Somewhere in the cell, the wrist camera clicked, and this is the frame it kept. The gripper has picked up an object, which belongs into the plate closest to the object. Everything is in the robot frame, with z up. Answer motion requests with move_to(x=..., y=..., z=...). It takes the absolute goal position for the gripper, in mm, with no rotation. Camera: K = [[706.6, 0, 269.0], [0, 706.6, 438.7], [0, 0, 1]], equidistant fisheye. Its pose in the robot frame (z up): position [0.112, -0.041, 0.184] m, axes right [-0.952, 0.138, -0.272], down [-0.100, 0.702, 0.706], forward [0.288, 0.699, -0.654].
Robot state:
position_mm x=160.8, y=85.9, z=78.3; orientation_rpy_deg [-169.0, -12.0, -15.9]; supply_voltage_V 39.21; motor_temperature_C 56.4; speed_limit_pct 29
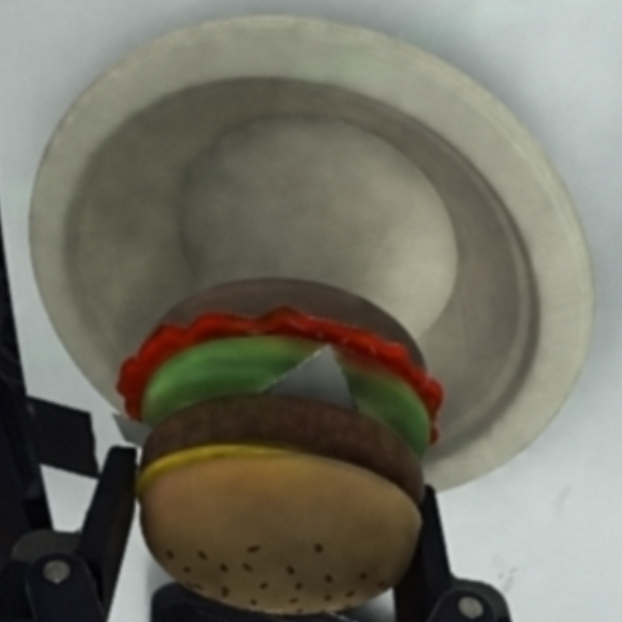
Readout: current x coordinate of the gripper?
160.8
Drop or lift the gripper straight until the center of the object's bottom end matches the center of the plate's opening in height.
move_to(x=160.8, y=85.9, z=66.8)
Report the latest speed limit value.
29%
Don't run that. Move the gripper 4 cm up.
move_to(x=160.8, y=85.9, z=118.3)
